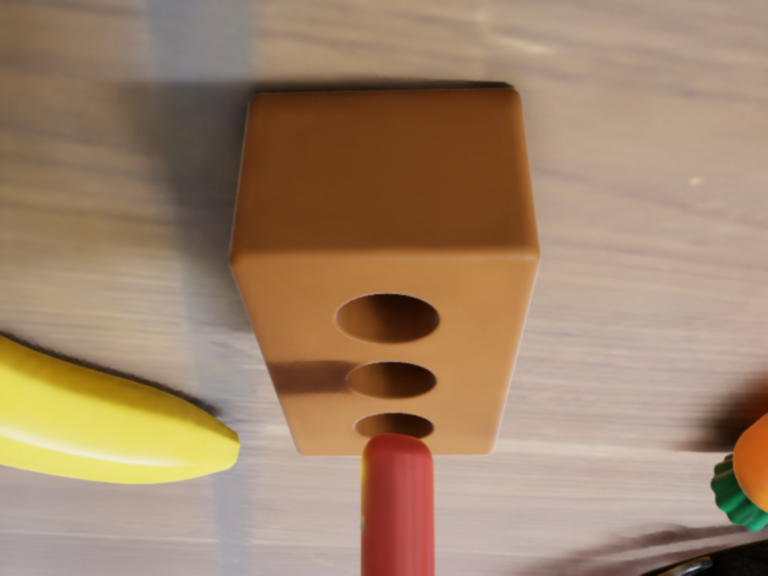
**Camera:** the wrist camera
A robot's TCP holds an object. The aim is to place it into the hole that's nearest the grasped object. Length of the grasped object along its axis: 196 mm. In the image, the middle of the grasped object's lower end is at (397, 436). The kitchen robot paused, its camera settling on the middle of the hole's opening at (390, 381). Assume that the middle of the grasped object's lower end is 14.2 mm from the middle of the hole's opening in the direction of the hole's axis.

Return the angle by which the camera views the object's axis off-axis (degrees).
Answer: 74.3

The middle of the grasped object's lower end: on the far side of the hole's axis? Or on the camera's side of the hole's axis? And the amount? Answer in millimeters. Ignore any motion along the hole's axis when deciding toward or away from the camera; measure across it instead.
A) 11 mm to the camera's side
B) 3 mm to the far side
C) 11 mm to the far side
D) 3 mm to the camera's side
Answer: D

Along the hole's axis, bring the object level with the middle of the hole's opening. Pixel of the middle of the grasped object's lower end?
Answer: (396, 375)

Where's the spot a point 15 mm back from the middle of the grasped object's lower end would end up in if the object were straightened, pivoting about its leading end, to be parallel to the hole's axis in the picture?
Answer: (397, 507)

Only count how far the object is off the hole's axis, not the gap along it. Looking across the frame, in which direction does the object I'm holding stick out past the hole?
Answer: To the right.

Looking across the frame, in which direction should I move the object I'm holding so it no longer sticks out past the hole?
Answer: To the left.

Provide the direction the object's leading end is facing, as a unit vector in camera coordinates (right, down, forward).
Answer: [0.08, -0.89, 0.44]

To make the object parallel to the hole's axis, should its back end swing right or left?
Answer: Right

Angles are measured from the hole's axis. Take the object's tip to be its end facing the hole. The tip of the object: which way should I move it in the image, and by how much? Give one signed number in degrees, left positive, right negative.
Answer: 4.5°

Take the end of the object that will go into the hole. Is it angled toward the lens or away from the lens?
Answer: Toward the lens

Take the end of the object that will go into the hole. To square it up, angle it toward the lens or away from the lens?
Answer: Away from the lens
